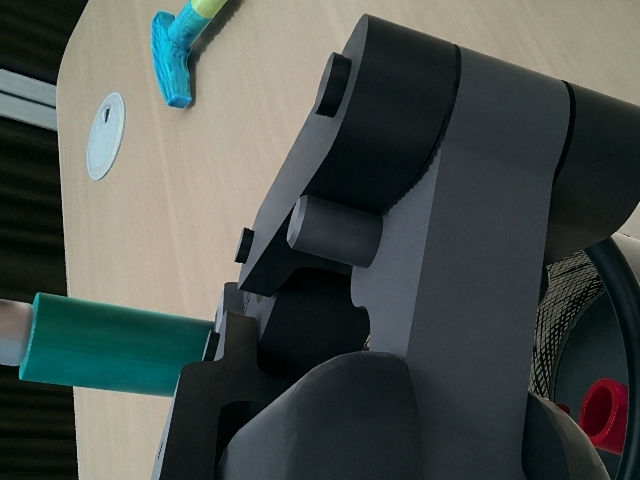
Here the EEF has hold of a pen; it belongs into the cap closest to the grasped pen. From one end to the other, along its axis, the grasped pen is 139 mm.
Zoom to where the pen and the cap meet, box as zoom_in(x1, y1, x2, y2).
zoom_in(520, 350, 640, 470)
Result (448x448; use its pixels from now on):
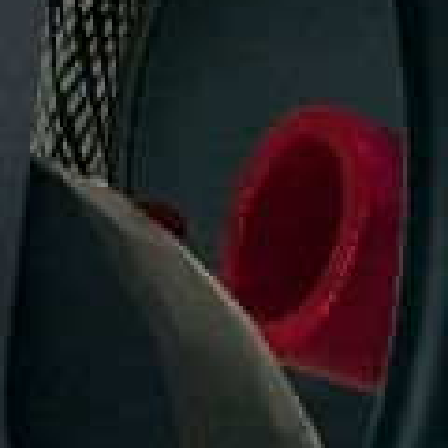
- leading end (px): [177, 232]
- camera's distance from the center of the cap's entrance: 19.8 cm
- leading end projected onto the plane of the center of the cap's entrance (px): [224, 249]

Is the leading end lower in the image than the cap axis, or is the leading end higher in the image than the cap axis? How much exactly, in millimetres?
lower, 3 mm

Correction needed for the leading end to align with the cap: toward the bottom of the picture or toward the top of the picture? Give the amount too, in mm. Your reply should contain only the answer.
up, 3 mm

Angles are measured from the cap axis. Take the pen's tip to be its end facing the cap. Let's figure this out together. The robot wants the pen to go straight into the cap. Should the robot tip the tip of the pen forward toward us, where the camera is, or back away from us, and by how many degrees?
Forward toward us, 18 degrees.

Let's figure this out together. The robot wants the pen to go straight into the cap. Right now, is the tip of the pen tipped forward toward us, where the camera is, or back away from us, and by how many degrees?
Back away from us, 18 degrees.

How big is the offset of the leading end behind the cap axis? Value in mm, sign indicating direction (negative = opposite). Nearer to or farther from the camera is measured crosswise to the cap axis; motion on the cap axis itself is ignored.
7

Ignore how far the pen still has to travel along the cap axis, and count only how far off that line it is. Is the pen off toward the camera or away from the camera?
away from the camera

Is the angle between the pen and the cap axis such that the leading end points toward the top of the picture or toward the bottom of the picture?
up
